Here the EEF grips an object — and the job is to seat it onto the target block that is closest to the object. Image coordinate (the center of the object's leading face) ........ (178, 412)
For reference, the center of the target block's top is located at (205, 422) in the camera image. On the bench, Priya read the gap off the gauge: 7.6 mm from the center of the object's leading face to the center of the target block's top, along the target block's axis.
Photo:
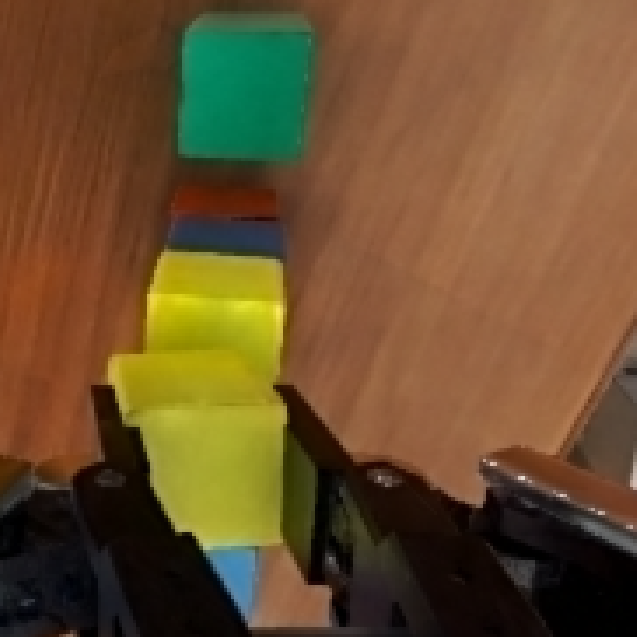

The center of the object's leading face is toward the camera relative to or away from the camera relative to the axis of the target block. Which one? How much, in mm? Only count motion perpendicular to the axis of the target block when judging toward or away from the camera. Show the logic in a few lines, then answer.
Leading end at (178, 412), target block at (205, 422)
Gap along the axis ≈ 7.6 mm
Pushed straight on, it lands at (181, 395)
Its miss has a component of 22.1 px toward the camera
Scale that way ≈ 3.88 px/mm
Offset = 22.1 / 3.88 = 5.7 mm
Answer: 5.7 mm toward
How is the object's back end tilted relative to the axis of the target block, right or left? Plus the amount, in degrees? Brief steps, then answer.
Leading end at (178, 412)
20 mm back along its center line: (197, 454)
If it were straight, that would be at (168, 465)
The difference has a component of 27.1 px right
At about 5.36 px/mm, that's 27.1 / 5.36 = 5.1 mm
Its back end leans asin(5.1 / 20) = 15° that way, so its leading end points left
Answer: 15° right
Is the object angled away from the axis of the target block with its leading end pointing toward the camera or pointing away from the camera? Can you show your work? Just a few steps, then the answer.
Leading end at (178, 412)
20 mm back along its center line: (197, 454)
If it were straight, that would be at (168, 465)
The difference has a component of 14.3 px toward the camera
At about 4.39 px/mm, that's 14.3 / 4.39 = 3.3 mm
Its back end leans asin(3.3 / 20) = 9° that way, so its leading end points away from the camera
Answer: Away
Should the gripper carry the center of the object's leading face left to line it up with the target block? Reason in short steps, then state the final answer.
Leading end at (178, 412), target block at (205, 422)
Gap along the axis ≈ 7.6 mm
Pushed straight on, it lands at (181, 395)
Its miss has a component of 27.5 px left
Scale that way ≈ 4.6 px/mm
Offset = 27.5 / 4.6 = 6.0 mm
Answer: No
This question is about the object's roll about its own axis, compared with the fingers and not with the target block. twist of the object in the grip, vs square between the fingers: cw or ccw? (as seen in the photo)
ccw
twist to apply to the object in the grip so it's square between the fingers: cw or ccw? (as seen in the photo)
cw
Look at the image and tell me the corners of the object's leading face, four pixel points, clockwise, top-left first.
(108, 353), (245, 345), (246, 470), (113, 477)
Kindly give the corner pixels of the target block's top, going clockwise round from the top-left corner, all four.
(146, 292), (287, 305), (259, 542), (135, 521)
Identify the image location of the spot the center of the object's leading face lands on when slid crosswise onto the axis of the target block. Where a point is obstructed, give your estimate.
(202, 440)
